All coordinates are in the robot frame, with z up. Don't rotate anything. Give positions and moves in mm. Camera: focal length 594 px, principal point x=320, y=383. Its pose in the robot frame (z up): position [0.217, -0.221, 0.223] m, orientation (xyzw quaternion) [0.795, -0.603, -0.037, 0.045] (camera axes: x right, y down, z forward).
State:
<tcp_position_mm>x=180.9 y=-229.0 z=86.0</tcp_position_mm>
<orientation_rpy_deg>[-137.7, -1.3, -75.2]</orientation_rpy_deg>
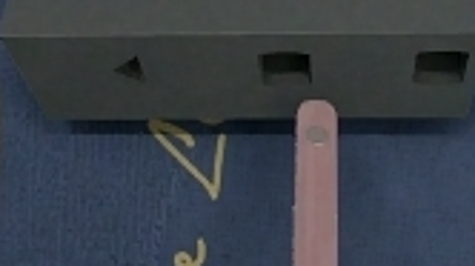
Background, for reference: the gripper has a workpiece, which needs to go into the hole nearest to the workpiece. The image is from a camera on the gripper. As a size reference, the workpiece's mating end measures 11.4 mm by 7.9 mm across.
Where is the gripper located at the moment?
x=180.9 y=-229.0 z=86.0

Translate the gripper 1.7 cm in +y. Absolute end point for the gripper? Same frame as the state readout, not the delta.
x=180.9 y=-212.0 z=86.0
